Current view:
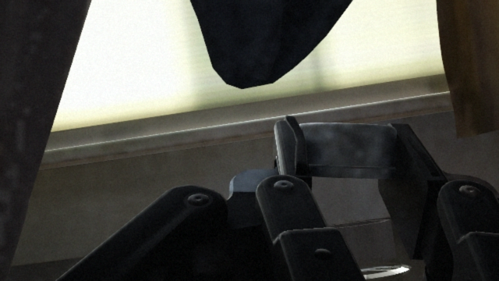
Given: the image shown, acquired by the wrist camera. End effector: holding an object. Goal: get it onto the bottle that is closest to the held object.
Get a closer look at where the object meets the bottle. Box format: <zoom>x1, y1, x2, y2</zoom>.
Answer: <zoom>250, 70, 440, 260</zoom>
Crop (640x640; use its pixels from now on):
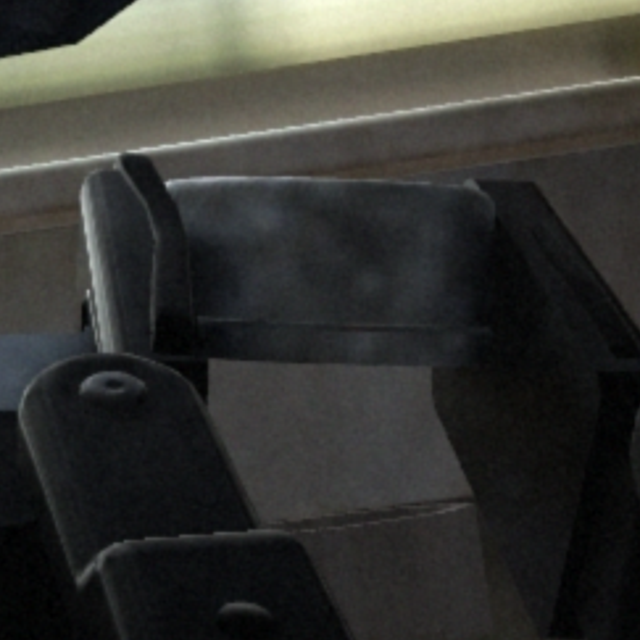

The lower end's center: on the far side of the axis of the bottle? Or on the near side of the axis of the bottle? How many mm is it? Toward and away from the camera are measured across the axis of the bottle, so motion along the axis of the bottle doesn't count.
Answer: Hard to tell from this view: somewhere between 12.0 mm to the near side and 5.0 mm to the far side. A closer look or another angle would help.

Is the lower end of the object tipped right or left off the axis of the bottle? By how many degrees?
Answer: left, 10 degrees

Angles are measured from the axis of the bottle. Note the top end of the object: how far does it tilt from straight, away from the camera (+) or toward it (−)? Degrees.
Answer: -4°

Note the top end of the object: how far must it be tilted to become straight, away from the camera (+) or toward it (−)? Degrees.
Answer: 4°

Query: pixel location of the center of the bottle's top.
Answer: (332, 520)

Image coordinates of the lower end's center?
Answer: (314, 357)

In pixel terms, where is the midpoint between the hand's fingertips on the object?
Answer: (297, 277)

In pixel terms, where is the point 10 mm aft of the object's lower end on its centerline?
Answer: (318, 236)

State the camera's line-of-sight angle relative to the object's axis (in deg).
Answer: 88 degrees

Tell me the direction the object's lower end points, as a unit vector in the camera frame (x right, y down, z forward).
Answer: [-0.03, 1.00, -0.02]

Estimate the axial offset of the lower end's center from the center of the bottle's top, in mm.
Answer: 13.5 mm

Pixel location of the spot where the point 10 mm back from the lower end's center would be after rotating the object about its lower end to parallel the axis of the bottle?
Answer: (297, 237)

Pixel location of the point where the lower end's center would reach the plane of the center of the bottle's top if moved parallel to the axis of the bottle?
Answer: (338, 521)
